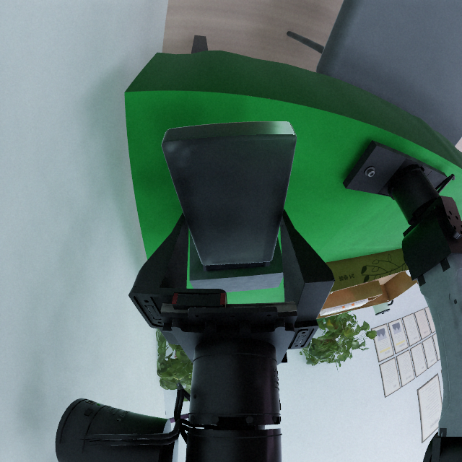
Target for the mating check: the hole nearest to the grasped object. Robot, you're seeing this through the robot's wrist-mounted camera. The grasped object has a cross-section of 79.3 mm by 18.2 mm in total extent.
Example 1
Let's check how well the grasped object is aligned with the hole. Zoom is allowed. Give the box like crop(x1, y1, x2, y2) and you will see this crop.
crop(160, 110, 380, 330)
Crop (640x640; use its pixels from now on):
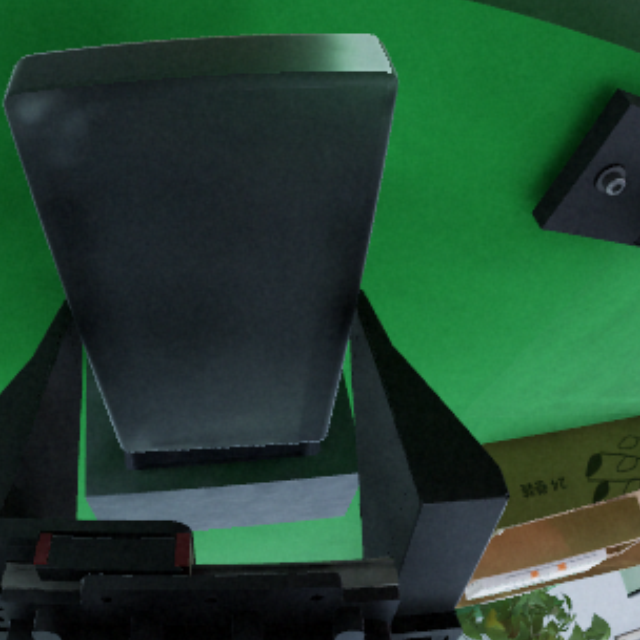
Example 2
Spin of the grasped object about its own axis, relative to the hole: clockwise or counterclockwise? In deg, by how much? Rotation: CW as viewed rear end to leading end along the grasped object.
Clockwise, 2°
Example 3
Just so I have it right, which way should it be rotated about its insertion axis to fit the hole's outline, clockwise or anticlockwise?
Anticlockwise
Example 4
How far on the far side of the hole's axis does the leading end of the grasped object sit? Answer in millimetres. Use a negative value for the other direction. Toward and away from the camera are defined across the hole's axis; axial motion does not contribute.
-3.2
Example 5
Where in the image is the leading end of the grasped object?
[223, 429]
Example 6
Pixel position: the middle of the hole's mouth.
[221, 441]
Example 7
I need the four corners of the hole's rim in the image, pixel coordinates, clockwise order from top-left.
[124, 427], [314, 412], [321, 454], [125, 470]
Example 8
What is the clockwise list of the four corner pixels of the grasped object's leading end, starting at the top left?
[125, 414], [319, 403], [324, 442], [124, 453]
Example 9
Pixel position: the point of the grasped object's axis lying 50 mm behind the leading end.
[218, 360]
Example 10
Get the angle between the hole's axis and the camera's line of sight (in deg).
26°
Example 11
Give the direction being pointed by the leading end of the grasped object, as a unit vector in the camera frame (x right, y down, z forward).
[0.05, 0.55, 0.84]
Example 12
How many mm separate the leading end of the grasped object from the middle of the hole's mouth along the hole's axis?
18.0 mm
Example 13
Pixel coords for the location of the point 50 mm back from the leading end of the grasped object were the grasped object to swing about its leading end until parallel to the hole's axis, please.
[222, 359]
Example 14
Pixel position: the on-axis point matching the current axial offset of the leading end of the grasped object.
[221, 421]
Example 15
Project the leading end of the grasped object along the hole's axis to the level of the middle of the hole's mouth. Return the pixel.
[223, 448]
